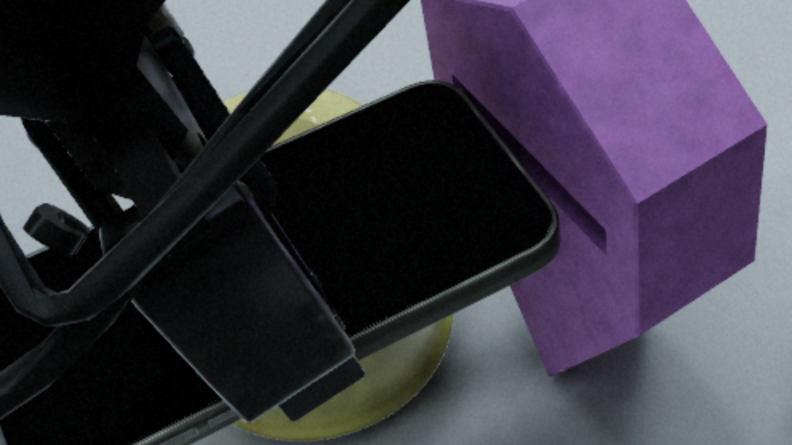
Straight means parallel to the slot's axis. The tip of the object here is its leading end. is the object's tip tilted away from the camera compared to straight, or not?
no
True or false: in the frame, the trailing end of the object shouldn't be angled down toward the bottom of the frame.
False
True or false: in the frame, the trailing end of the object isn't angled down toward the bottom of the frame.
True
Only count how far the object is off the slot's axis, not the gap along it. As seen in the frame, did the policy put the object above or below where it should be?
Above
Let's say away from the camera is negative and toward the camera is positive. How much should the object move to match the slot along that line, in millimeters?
-13.5 mm
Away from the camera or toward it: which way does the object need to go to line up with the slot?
away
